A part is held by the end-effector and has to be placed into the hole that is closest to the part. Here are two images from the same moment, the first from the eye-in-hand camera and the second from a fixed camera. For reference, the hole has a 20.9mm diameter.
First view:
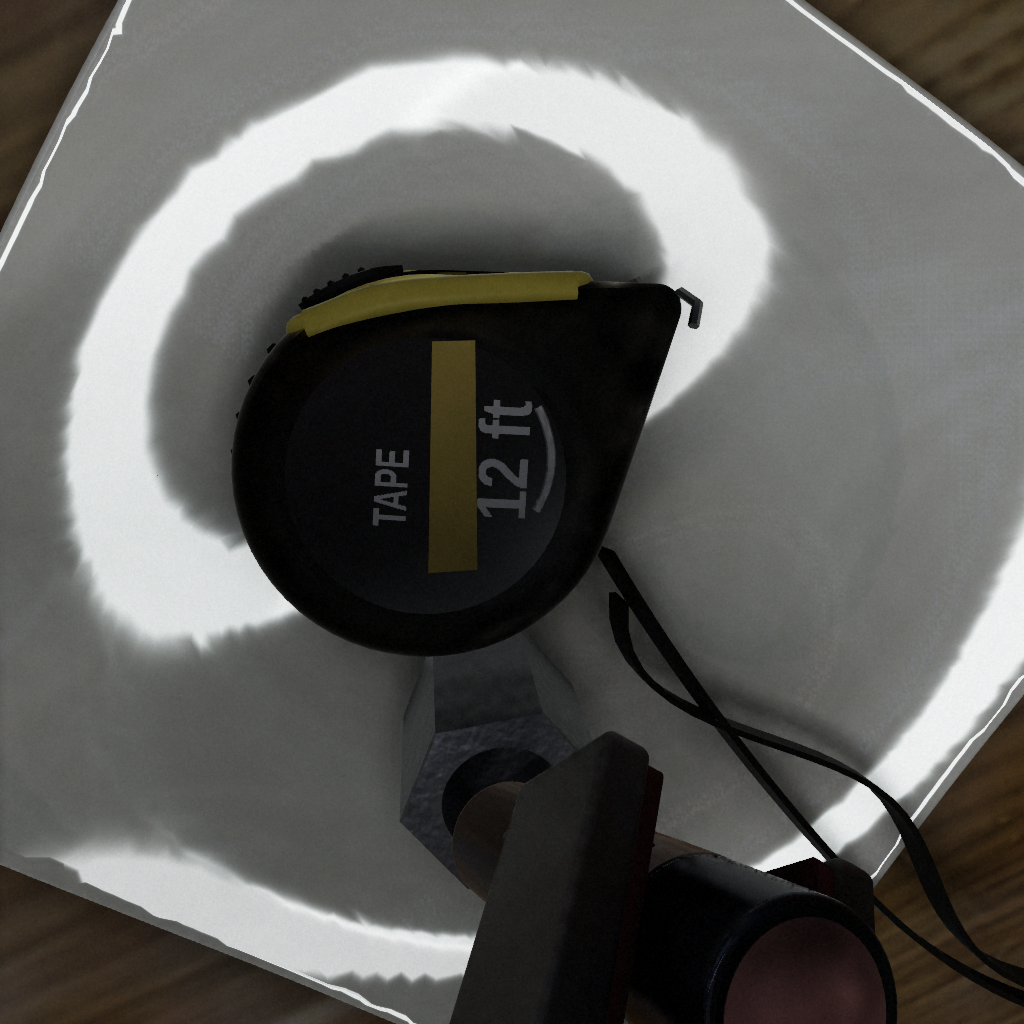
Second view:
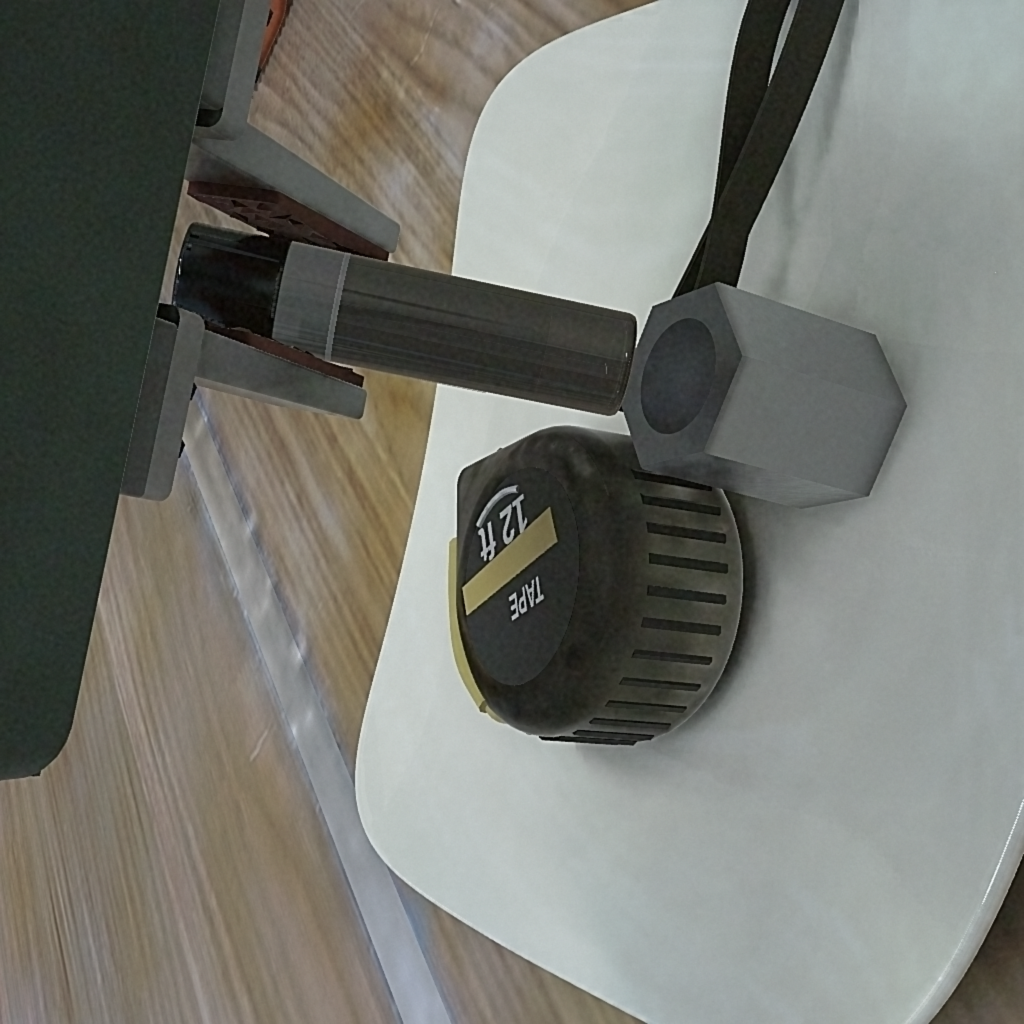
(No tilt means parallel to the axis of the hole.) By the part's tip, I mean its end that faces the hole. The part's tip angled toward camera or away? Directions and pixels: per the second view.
toward

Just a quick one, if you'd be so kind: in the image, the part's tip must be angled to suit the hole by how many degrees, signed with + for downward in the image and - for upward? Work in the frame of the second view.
+5°

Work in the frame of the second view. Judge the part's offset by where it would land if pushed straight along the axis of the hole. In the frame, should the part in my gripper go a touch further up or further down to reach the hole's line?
up

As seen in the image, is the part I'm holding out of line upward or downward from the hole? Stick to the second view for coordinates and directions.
downward

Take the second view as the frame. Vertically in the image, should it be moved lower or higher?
Higher
